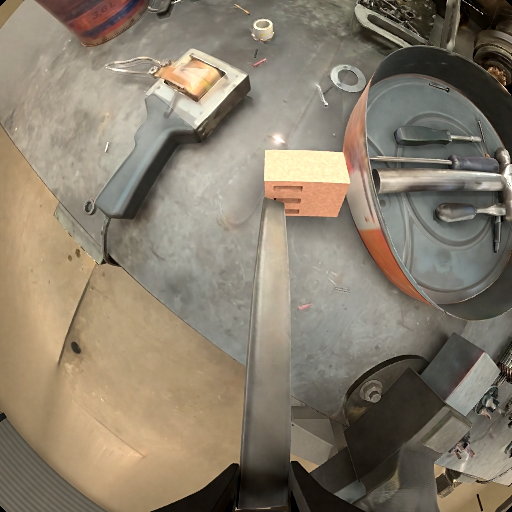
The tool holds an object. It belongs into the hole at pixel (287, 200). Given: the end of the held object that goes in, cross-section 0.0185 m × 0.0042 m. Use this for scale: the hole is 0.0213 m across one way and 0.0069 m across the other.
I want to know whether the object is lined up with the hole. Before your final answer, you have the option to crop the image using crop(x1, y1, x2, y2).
crop(200, 170, 330, 300)
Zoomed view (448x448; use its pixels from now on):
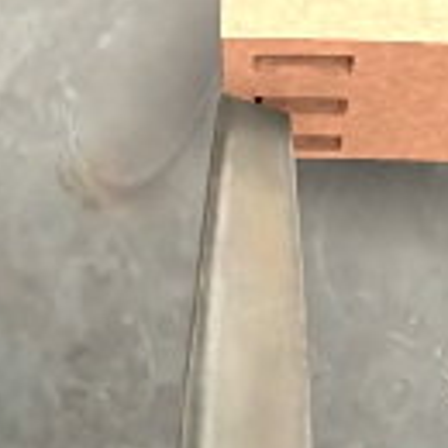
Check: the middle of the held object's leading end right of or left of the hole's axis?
left
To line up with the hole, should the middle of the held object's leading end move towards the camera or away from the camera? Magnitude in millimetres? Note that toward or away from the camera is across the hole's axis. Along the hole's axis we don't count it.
2.4 mm away
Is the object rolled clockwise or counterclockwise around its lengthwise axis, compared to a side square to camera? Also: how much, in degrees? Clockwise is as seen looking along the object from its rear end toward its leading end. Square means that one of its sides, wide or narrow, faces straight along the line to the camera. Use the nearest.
20.1° clockwise
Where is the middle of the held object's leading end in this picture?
(254, 109)
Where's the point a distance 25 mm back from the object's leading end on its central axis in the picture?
(252, 186)
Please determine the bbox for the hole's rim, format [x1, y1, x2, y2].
[254, 96, 348, 115]
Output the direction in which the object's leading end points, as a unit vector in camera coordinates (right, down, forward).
[0.06, -0.78, 0.62]
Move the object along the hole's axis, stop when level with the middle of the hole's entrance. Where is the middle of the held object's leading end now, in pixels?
(254, 100)
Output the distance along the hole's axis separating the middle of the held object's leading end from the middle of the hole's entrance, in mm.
2.5
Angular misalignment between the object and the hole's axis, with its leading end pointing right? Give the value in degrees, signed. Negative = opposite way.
-0.2
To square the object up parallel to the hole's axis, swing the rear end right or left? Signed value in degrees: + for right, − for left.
-0.2
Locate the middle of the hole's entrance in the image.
(300, 106)
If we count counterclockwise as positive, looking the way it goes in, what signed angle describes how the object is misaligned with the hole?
-21.4°
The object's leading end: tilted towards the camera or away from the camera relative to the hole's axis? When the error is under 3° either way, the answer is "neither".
away
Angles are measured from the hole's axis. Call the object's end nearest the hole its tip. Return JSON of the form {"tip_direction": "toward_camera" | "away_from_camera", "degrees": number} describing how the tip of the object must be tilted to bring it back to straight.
{"tip_direction": "toward_camera", "degrees": 15.4}
